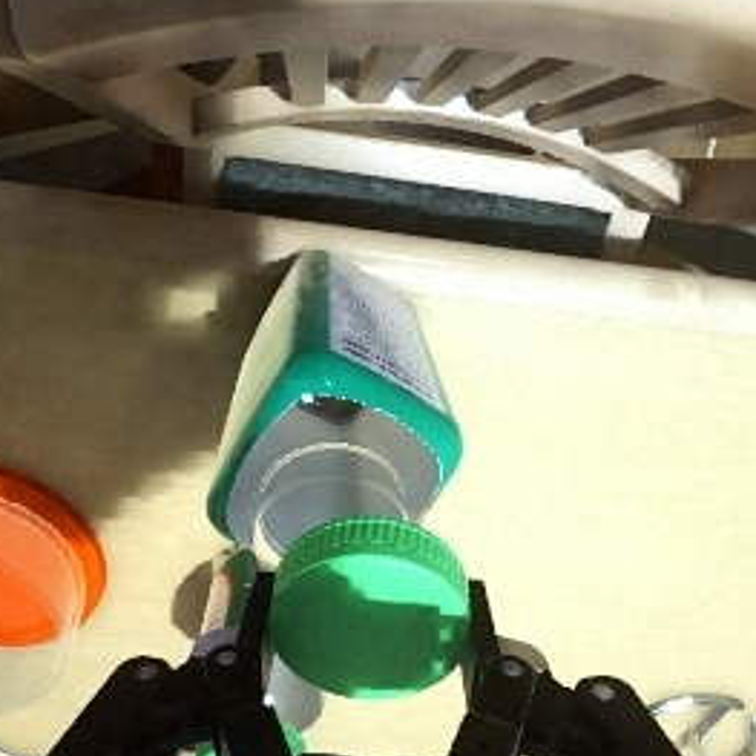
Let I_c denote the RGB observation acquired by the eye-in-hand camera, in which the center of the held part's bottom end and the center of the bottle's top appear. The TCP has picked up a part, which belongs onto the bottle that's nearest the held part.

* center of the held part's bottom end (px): (370, 593)
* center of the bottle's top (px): (332, 517)
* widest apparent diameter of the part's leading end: 195 px
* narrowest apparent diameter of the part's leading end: 144 px
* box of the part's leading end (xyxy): [274, 515, 468, 659]
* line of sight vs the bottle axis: 35°
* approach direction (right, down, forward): [-0.02, -0.54, 0.84]
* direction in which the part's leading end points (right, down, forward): [0.06, -0.56, 0.83]
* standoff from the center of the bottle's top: 36 mm
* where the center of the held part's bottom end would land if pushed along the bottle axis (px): (365, 524)
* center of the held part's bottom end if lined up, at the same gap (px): (332, 585)
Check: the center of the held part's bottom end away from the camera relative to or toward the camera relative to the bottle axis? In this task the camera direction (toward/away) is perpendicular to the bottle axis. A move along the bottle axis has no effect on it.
away
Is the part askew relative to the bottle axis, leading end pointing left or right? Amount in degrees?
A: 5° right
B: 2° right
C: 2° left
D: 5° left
A
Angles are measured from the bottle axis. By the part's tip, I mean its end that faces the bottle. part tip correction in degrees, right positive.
-5
